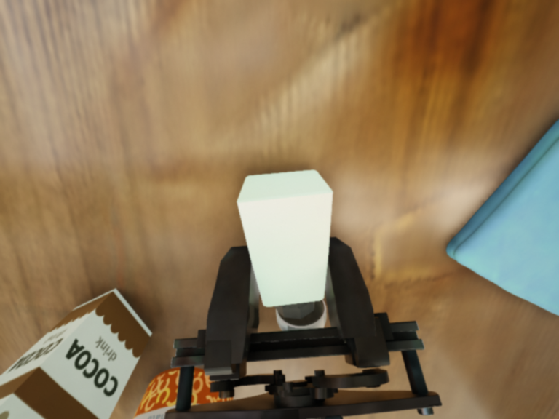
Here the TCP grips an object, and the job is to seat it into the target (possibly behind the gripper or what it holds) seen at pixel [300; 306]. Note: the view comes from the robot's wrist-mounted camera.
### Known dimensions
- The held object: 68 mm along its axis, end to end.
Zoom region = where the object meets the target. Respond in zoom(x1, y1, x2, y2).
zoom(190, 160, 380, 350)
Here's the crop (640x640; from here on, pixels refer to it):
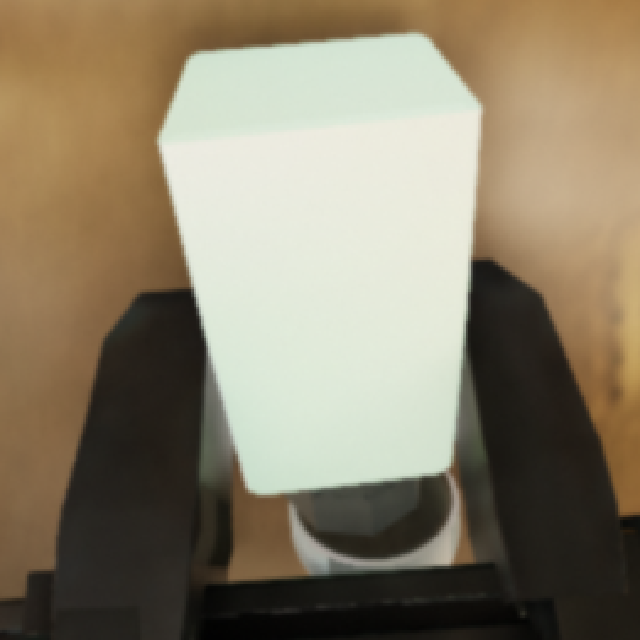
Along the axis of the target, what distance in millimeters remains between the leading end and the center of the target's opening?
3.4 mm
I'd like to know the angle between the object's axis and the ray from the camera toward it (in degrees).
46
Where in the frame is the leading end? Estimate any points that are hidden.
x=353, y=481
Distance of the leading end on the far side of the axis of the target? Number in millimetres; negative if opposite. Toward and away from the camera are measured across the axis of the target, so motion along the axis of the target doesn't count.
-0.4
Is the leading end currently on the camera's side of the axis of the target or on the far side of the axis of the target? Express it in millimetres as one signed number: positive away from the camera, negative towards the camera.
-0.4
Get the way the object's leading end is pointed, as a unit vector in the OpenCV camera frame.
[0.09, 0.91, 0.40]
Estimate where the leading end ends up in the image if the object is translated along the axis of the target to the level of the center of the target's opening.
x=355, y=497
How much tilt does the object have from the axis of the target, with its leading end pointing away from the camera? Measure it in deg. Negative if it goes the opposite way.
0
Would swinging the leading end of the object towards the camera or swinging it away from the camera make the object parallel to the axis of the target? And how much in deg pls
0 degrees
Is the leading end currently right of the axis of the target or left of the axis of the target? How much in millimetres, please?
3.0 mm left
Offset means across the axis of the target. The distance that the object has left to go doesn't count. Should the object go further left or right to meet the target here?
right
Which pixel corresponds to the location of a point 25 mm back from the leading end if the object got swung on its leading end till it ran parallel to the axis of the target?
x=343, y=351
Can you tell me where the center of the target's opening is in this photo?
x=373, y=494
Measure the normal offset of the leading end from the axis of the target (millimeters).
3.0
